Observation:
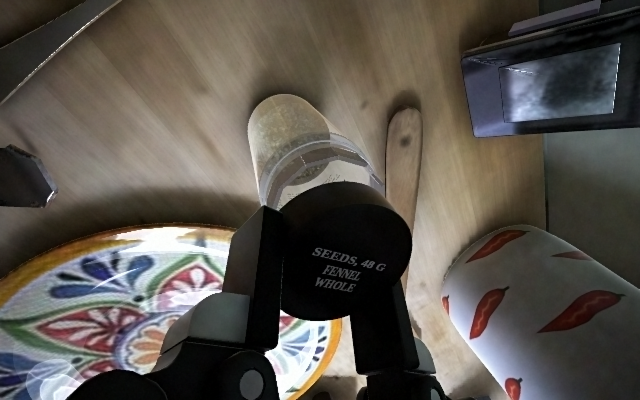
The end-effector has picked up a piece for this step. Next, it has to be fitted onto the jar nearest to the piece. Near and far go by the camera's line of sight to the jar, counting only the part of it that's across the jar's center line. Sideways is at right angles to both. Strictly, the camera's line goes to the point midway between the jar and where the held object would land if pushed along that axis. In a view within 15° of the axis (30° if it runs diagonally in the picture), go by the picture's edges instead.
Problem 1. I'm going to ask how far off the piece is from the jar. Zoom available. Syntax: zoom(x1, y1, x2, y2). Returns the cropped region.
zoom(160, 80, 380, 300)
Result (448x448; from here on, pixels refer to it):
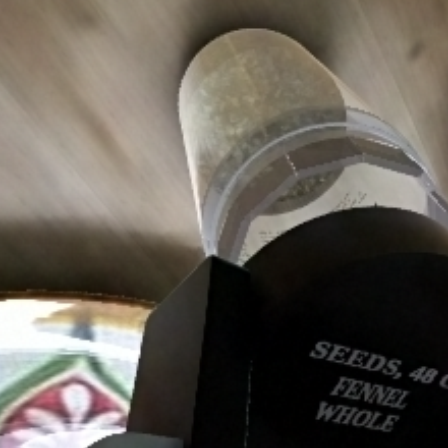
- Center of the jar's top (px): (348, 271)
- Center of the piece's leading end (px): (347, 331)
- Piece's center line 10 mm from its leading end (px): (368, 372)
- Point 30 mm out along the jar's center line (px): (418, 394)
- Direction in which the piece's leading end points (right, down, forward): [-0.29, -0.51, 0.81]
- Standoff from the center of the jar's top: 0.005 m
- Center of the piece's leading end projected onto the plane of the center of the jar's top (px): (340, 315)
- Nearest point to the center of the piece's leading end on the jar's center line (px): (356, 286)
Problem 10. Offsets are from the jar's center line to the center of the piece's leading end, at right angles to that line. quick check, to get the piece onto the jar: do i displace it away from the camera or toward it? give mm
toward the camera, 7 mm
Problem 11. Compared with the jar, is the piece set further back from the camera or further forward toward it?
Further back
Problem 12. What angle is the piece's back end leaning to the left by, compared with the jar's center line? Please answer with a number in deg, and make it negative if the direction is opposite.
-1
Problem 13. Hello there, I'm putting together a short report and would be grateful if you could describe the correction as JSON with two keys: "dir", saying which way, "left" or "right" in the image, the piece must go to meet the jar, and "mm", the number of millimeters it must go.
{"dir": "right", "mm": 5}
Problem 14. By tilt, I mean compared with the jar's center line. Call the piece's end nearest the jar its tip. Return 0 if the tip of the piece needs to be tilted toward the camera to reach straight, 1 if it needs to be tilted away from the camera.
1
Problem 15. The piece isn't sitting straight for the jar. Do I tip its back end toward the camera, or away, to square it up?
Toward
